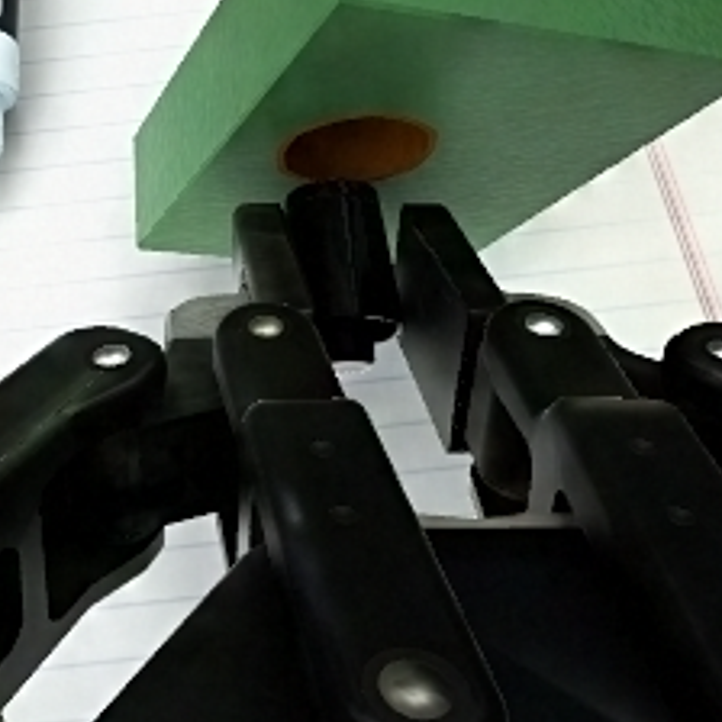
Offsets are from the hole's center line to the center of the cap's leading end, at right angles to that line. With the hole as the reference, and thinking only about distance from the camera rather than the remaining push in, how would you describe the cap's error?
Further from the camera than the target
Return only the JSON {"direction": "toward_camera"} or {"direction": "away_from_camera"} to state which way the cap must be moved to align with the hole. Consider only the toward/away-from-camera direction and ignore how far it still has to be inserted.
{"direction": "toward_camera"}
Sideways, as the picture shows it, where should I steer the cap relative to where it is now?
Further right
